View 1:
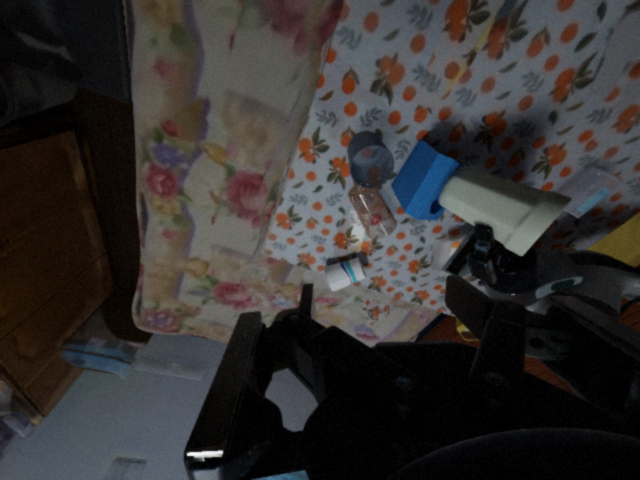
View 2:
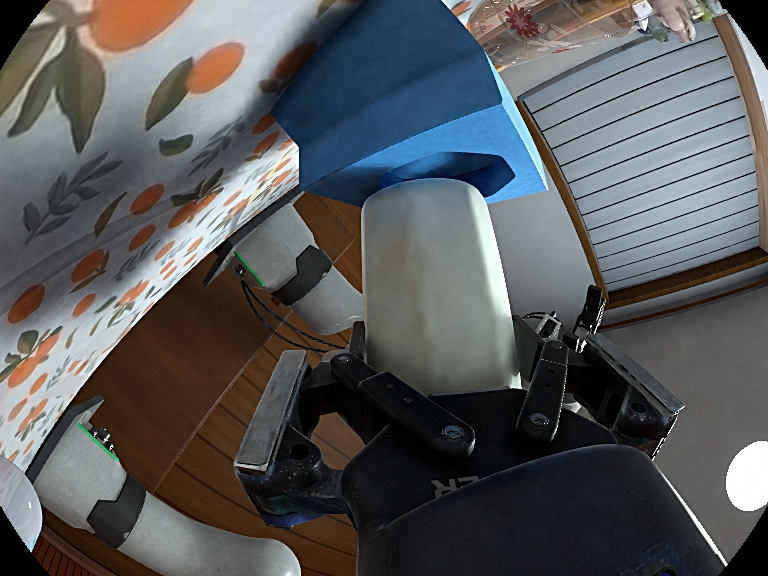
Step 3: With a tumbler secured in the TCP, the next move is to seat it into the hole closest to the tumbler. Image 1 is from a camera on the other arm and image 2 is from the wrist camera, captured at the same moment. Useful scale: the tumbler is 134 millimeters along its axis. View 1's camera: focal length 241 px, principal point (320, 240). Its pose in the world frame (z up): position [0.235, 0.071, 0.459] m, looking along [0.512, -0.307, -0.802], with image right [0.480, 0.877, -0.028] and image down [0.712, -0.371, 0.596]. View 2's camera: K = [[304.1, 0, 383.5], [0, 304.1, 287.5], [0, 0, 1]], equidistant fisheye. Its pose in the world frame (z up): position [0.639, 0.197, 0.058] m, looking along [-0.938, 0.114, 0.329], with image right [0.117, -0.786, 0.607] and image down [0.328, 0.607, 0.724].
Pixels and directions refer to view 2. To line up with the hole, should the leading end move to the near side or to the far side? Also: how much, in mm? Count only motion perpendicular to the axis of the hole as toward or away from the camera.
Near side, 12 mm
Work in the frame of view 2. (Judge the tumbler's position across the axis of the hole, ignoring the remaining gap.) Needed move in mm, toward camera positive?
12 mm
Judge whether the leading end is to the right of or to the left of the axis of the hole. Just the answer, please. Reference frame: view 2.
Left
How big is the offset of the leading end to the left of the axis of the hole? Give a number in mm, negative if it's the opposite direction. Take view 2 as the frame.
15
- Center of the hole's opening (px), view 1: (443, 195)
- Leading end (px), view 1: (451, 185)
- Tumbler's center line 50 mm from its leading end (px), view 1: (481, 200)
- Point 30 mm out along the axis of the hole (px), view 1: (461, 204)
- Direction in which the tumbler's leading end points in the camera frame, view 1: [-0.62, -0.55, 0.56]
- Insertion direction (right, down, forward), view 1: [-0.63, -0.54, 0.56]
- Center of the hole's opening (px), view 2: (446, 184)
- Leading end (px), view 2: (421, 200)
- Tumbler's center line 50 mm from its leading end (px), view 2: (432, 291)
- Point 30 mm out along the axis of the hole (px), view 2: (454, 241)
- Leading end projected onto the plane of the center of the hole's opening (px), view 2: (420, 196)
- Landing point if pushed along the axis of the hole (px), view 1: (449, 185)
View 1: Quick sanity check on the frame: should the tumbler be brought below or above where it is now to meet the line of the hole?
Below
